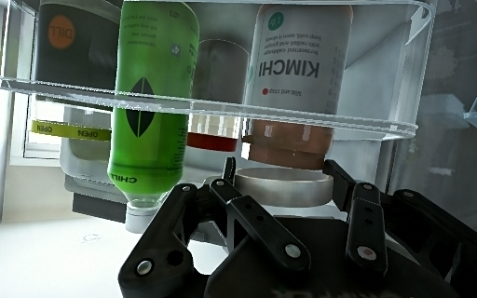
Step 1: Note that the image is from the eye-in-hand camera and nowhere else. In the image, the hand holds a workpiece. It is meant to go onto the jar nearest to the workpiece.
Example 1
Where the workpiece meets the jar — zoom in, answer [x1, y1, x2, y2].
[180, 70, 350, 240]
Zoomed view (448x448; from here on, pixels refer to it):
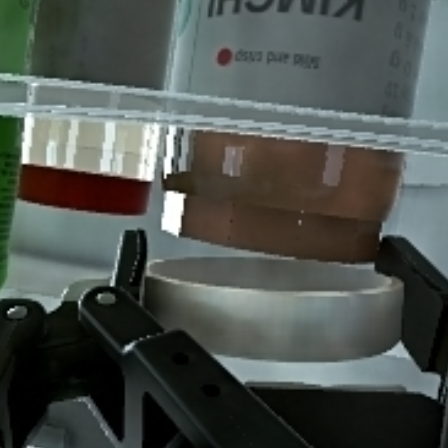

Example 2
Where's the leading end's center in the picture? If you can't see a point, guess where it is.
(263, 270)

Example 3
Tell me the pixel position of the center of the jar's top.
(264, 242)

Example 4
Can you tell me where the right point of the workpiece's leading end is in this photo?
(400, 278)

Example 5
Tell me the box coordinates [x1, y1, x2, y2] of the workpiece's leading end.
[137, 256, 403, 294]

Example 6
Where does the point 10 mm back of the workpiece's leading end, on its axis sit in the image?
(262, 304)

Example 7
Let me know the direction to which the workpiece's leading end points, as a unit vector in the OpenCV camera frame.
[0.03, -1.00, -0.02]

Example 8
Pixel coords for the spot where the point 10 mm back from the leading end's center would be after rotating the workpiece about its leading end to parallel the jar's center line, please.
(258, 304)

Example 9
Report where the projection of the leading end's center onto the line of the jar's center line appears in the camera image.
(261, 263)

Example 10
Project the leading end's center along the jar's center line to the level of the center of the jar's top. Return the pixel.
(266, 248)

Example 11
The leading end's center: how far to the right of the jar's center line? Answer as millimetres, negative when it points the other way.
1.0

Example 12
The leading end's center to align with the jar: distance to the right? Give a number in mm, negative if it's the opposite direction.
-1.0

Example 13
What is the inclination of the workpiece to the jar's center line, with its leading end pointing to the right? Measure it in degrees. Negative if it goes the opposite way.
-7

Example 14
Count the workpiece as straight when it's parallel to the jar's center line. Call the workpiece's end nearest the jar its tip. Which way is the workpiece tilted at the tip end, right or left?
Left
